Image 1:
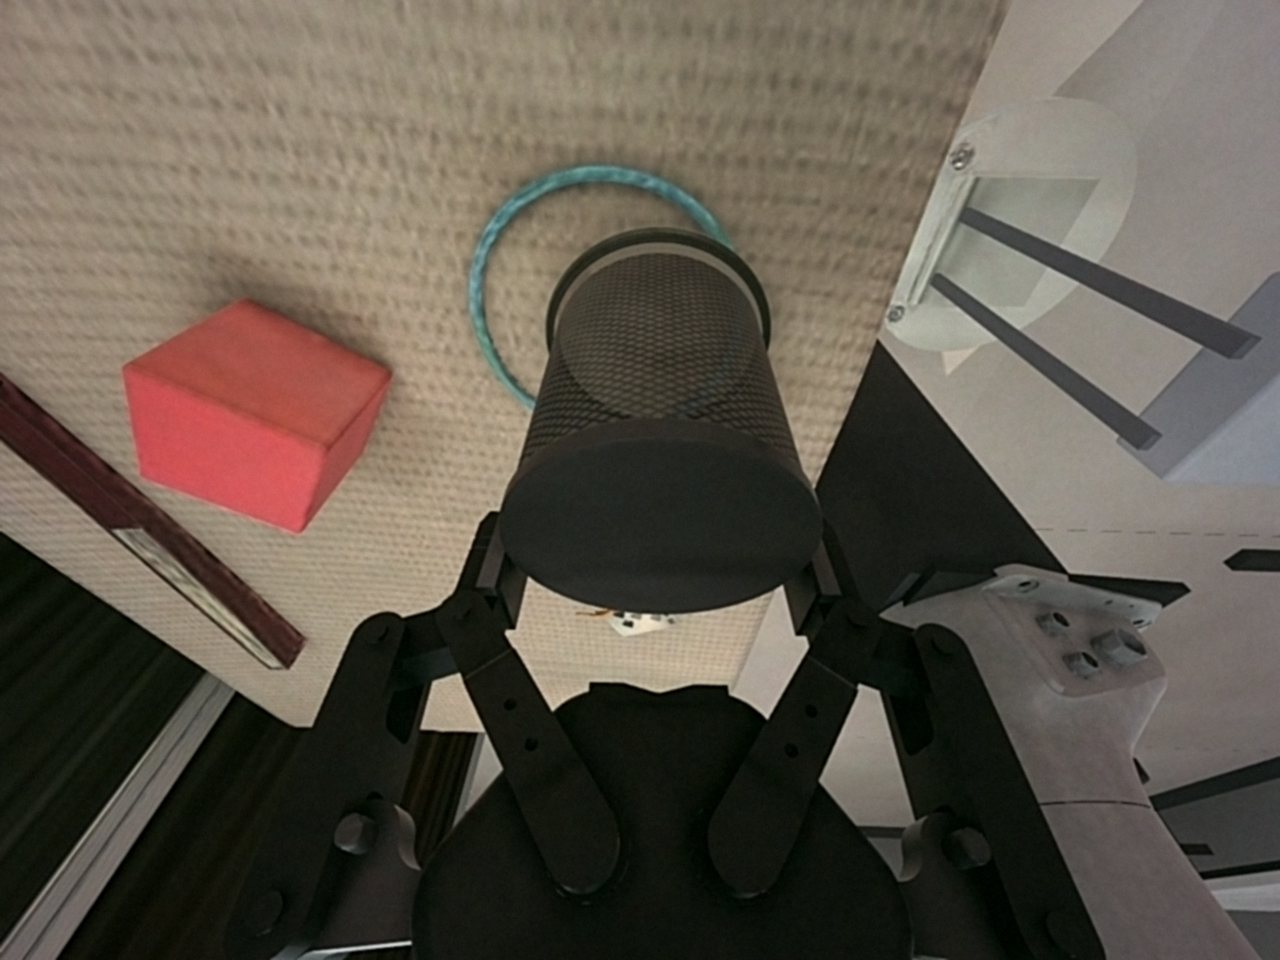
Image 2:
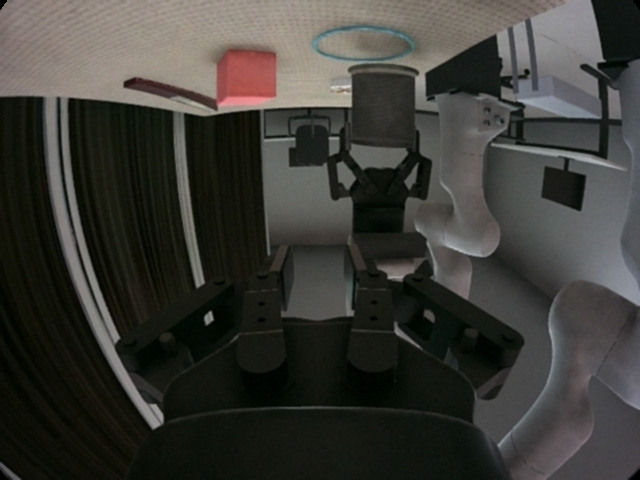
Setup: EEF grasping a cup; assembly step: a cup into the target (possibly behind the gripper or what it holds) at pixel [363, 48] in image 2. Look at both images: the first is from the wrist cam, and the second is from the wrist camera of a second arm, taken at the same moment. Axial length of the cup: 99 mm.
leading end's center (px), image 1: (657, 342)
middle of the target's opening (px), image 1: (607, 329)
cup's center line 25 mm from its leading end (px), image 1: (656, 380)
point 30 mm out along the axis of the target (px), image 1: (602, 360)
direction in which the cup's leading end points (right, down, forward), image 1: [0.03, -0.76, 0.64]
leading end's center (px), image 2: (383, 69)
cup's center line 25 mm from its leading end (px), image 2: (383, 87)
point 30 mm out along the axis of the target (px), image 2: (364, 68)
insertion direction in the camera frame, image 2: [-0.01, -0.94, -0.34]
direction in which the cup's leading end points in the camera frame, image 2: [-0.01, -0.89, -0.45]
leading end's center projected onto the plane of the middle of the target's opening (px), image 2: (382, 47)
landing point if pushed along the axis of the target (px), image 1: (657, 311)

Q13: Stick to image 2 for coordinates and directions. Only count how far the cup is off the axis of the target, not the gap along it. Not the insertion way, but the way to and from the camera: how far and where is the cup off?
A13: 4.6 mm too close to the camera

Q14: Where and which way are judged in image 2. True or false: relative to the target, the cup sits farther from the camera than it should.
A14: False

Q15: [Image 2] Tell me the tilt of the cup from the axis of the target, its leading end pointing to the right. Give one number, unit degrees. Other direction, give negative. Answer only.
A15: +1

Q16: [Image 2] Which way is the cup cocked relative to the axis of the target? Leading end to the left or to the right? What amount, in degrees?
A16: 1° right

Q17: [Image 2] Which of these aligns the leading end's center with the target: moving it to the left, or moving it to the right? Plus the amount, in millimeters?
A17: 24.6 mm left

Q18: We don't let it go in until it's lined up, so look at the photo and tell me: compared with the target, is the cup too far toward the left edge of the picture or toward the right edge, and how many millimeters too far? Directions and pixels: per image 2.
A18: Toward the right edge, 24.6 mm

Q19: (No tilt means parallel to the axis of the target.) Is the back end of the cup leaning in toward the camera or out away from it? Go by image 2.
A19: away

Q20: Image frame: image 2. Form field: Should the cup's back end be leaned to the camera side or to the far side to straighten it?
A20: The back end should be leaned 7° to the camera side.
